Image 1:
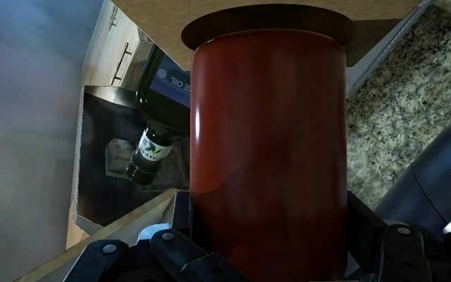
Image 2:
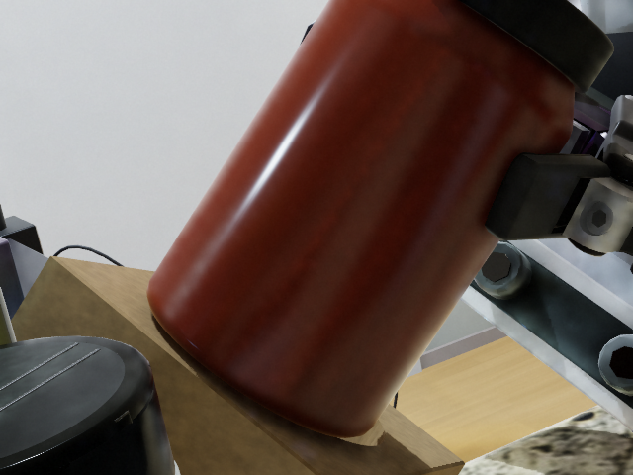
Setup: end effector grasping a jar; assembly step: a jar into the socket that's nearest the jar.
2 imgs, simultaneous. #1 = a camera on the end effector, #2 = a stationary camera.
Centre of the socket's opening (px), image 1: [266, 40]
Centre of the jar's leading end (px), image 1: [266, 53]
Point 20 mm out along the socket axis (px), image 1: [265, 86]
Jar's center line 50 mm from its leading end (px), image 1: [266, 157]
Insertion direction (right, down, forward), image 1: [0.01, -1.00, 0.02]
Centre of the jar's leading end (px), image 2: [253, 364]
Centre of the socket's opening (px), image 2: [277, 367]
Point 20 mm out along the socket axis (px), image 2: [315, 309]
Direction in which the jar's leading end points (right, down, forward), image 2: [-0.55, 0.83, 0.13]
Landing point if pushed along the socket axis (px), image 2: [252, 367]
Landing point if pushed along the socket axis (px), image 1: [266, 51]
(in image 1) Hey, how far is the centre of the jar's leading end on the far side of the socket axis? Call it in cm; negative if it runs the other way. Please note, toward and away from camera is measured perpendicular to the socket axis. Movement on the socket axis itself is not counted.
1.64
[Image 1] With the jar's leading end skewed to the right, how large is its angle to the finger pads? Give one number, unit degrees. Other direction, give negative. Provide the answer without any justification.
0
